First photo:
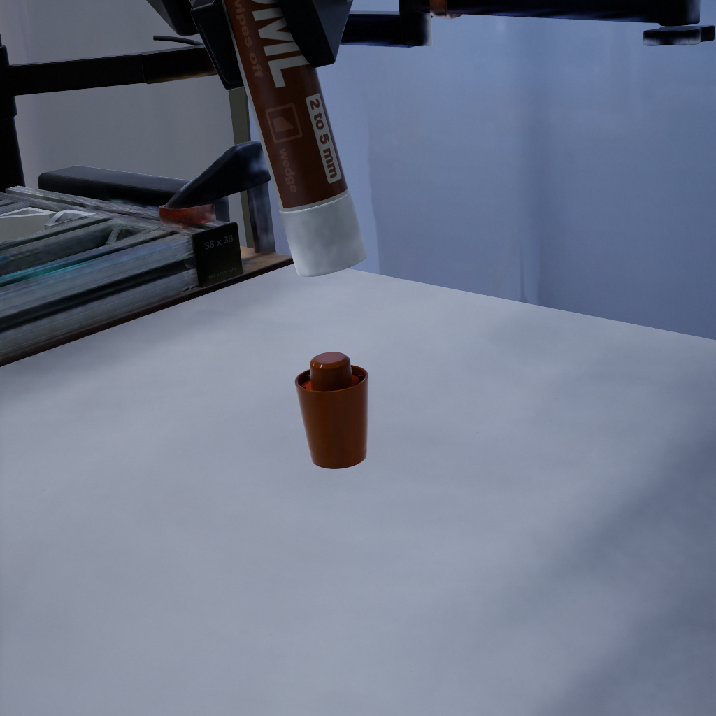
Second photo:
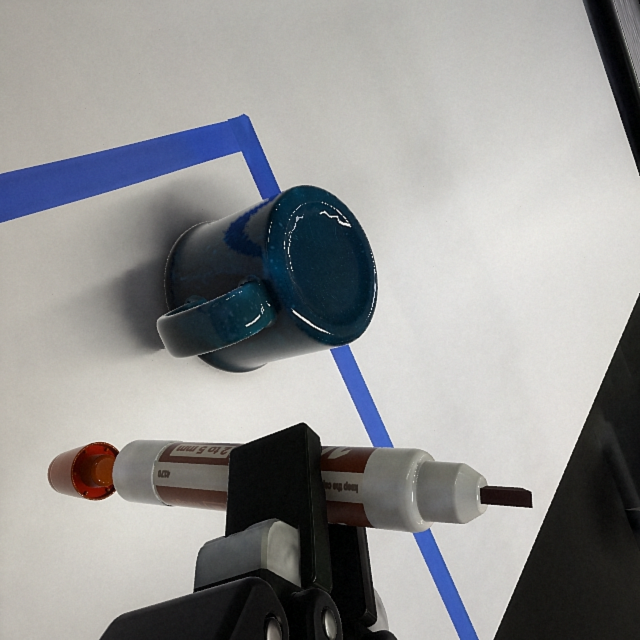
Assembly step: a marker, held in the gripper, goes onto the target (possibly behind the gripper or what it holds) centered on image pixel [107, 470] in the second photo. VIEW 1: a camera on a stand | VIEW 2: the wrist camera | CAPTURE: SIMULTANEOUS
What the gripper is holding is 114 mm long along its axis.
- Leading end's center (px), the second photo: (137, 470)
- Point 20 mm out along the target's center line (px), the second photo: (140, 468)
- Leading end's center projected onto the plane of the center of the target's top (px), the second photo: (98, 472)
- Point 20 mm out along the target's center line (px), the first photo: (322, 281)
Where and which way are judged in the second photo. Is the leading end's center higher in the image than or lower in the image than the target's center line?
Lower
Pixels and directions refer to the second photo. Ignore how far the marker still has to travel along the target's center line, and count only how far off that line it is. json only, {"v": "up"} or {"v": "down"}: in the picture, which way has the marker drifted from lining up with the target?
{"v": "down"}
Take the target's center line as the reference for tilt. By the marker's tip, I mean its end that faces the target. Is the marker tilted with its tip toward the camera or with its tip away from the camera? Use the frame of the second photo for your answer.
It's tilted 9° with its tip toward the camera.
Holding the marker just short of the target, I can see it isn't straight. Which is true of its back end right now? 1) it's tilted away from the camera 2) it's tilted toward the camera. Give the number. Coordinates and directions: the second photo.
1
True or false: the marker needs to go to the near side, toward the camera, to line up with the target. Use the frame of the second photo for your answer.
False
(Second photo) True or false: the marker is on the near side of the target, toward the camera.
True
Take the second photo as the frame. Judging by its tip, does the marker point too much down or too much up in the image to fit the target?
up
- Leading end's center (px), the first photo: (332, 264)
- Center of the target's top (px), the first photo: (329, 357)
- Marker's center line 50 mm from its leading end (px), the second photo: (271, 479)
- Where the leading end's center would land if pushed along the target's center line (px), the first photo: (340, 354)
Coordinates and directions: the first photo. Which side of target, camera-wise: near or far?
Far.
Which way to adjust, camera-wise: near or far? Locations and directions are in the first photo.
Near.
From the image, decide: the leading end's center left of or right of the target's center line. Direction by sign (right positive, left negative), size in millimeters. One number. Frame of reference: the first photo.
2.9
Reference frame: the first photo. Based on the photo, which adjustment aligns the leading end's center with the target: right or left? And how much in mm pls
Left, 2.9 mm
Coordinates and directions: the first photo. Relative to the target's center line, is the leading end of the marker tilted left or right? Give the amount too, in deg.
Right, 10 deg
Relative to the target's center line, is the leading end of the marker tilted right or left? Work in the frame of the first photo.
Right
